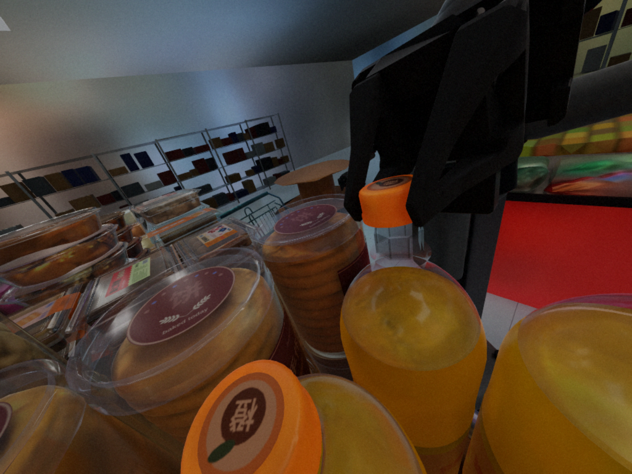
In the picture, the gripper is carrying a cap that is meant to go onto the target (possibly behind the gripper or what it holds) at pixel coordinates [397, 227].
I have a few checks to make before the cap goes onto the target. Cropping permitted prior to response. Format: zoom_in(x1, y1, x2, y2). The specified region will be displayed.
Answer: zoom_in(330, 170, 430, 270)
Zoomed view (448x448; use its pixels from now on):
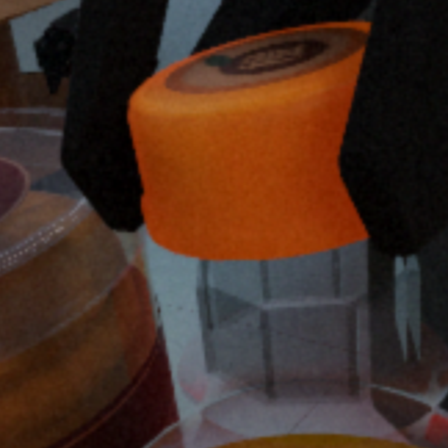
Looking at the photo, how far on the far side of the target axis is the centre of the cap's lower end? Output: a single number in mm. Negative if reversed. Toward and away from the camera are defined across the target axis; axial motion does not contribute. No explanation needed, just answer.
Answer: -2
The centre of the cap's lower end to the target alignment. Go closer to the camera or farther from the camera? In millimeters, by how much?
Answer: 2 mm farther
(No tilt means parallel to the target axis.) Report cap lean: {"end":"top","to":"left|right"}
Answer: {"end":"top","to":"left"}
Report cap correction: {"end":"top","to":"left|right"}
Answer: {"end":"top","to":"right"}
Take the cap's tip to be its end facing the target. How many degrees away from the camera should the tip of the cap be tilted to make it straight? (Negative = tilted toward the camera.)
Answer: 3°
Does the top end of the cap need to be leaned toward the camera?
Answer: Yes
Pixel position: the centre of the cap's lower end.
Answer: [284, 198]
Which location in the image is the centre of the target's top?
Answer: [301, 259]
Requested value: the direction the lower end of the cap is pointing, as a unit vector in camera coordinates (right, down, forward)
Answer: [0.29, 0.87, 0.39]
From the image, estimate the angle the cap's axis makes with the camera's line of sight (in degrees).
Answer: 68
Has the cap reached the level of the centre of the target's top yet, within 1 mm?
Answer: no
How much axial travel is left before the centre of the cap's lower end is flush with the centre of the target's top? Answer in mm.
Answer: 9 mm
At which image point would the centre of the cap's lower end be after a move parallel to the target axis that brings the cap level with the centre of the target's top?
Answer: [289, 268]
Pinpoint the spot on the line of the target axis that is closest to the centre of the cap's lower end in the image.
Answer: [296, 189]
